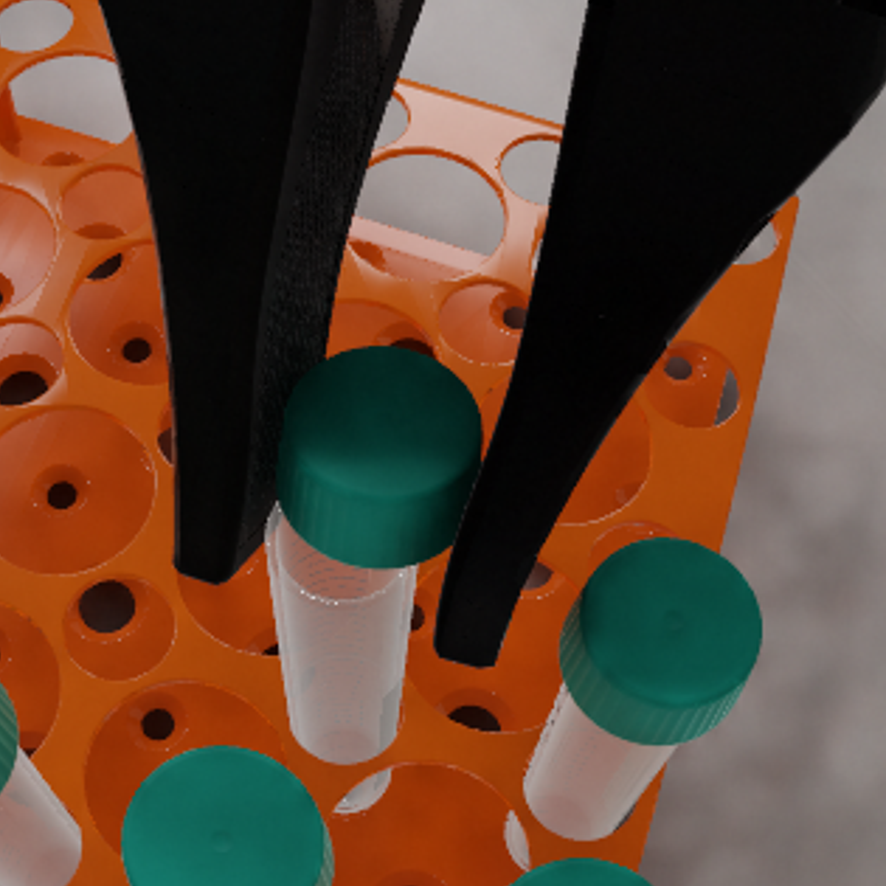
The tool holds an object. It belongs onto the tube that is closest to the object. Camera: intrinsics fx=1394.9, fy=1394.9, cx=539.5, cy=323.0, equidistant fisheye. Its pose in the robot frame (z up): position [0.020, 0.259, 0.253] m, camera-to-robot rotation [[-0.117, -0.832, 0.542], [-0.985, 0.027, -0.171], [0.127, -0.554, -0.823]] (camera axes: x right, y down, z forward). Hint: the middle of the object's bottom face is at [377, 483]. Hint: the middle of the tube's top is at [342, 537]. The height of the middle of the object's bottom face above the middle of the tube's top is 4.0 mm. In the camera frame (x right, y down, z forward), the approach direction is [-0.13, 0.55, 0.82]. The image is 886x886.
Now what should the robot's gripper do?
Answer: Tilt the object's tail end 7° toward the viewer, pivoting on its leading end. Shift the object 0.35 cm to the left and 0.45 cm toward the viewer. Then guide it straight on.
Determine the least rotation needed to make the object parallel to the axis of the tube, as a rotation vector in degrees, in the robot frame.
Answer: [-2, -7, 0]
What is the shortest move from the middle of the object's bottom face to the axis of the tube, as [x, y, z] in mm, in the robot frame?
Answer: [-4.2, 3.9, 0.0]
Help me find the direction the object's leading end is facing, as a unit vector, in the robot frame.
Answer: [-0.12, 0.04, -0.99]
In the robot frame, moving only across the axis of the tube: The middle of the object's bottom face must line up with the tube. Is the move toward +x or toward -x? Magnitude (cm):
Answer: -x, 0.42 cm
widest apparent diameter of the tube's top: 155 px
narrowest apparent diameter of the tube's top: 140 px
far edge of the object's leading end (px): [379, 403]
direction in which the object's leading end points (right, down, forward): [-0.15, 0.65, 0.74]
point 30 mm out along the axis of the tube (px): [344, 392]
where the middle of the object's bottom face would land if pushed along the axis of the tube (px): [376, 500]
